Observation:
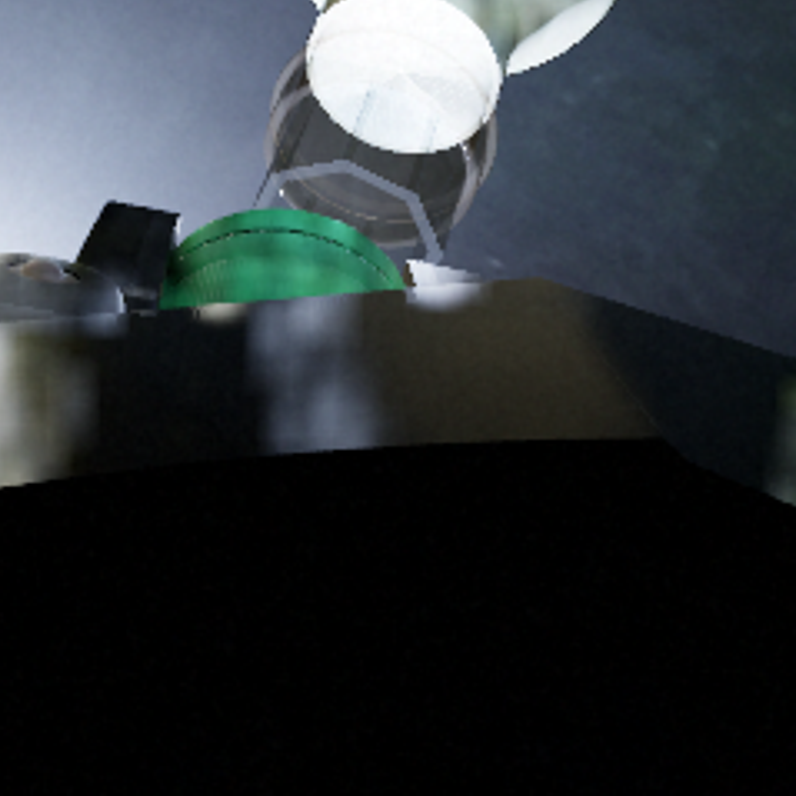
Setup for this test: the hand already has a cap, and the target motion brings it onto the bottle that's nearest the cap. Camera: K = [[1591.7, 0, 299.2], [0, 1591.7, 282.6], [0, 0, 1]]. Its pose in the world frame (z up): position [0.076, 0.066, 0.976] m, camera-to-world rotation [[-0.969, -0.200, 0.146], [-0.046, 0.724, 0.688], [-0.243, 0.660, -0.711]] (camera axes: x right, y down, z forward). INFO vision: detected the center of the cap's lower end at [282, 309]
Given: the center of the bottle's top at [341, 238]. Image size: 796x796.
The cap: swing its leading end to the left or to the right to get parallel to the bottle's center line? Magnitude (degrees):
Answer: right, 9 degrees

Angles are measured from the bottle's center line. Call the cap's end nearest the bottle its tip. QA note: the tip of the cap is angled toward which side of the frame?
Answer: Left

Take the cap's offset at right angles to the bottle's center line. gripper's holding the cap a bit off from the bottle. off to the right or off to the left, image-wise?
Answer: to the left

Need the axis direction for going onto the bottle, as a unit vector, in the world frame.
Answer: [0.00, 0.00, -1.00]

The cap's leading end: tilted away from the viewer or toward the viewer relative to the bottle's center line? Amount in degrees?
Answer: away, 6 degrees

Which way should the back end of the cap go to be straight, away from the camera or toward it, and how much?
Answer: Away from the camera, 6 degrees.

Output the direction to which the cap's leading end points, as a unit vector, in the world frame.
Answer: [0.17, 0.07, -0.98]

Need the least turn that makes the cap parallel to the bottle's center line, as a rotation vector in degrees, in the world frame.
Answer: [-4, 10, 0]
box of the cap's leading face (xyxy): [156, 206, 410, 402]
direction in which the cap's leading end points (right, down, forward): [0.08, -0.63, 0.77]
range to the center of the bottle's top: 16.5 cm
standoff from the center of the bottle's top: 12 mm
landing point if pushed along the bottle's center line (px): [312, 229]
